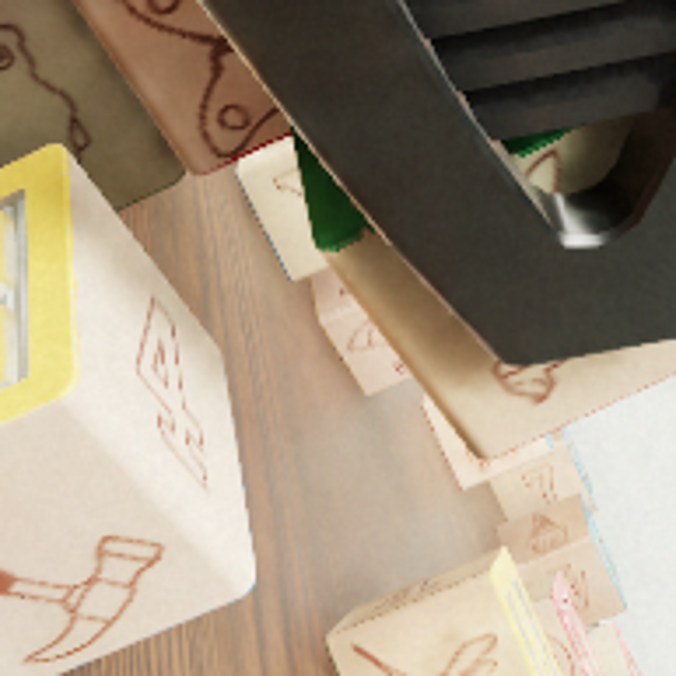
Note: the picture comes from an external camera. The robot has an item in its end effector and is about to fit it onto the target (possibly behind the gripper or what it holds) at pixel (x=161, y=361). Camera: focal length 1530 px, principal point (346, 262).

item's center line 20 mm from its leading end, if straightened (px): (579, 164)
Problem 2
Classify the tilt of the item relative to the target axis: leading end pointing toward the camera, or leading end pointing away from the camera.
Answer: away
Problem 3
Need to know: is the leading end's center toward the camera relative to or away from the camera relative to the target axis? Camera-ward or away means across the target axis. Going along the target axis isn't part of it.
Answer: away
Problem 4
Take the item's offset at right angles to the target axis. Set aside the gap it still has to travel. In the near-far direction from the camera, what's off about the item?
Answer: It's too far from the camera.
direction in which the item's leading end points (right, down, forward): [-0.87, 0.44, 0.21]
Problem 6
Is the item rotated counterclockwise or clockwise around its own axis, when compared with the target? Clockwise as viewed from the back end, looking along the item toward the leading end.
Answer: clockwise
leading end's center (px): (373, 257)
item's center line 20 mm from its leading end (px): (574, 155)
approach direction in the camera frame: [-0.90, 0.40, 0.16]
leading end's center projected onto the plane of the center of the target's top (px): (188, 340)
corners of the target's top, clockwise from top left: (63, 134), (222, 345), (261, 592), (77, 384)
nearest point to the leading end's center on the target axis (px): (361, 272)
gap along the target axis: 19 mm
